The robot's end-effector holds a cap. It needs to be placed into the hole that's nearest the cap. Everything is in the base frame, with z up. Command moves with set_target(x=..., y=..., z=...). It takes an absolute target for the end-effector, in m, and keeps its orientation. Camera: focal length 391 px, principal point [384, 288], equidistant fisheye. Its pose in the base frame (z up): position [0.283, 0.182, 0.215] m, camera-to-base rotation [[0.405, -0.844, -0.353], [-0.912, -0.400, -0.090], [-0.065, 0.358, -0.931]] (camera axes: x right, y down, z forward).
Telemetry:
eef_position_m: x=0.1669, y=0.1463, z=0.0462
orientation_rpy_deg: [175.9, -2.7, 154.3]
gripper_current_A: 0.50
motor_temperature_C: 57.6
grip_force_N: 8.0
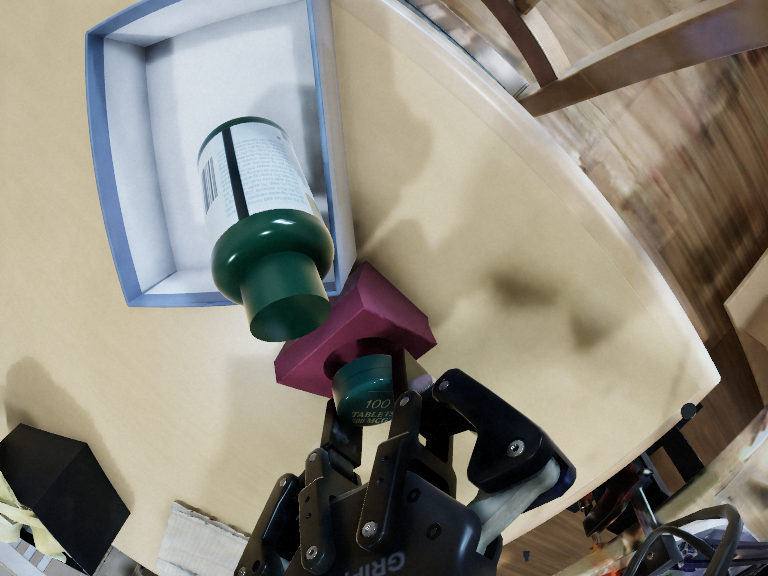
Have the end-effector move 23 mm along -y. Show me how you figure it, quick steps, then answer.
Now at x=0.1669, y=0.1463, z=0.0462
Move by x=0.0000, y=-0.0230, z=0.0000
x: 0.1669 + 0.0000 = 0.1669
y: 0.1463 - 0.0230 = 0.1233
z: 0.0462 + 0.0000 = 0.0462
Answer: set_target(x=0.1669, y=0.1233, z=0.0462)
